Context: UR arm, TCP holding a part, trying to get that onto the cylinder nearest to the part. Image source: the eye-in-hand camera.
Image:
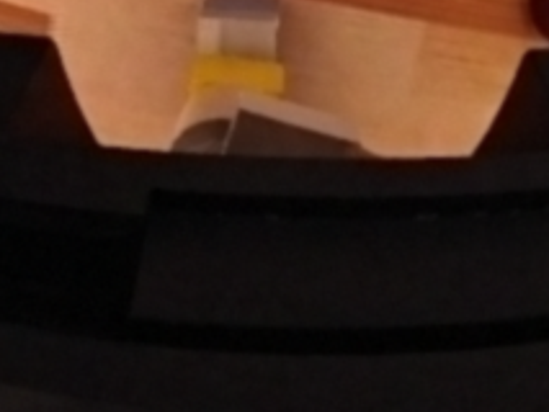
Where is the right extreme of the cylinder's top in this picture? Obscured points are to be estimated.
(282, 176)

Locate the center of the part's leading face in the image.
(281, 155)

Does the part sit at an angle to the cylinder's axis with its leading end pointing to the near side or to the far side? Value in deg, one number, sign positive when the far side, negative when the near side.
0

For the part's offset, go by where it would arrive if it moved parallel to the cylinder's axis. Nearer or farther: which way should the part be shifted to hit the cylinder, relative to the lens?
Farther

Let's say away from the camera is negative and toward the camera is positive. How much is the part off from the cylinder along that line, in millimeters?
+7.3 mm

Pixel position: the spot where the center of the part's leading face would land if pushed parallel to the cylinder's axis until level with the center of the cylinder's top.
(281, 150)

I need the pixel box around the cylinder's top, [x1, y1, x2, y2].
[164, 117, 282, 220]

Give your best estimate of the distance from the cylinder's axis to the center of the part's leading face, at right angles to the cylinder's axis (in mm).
16.1 mm
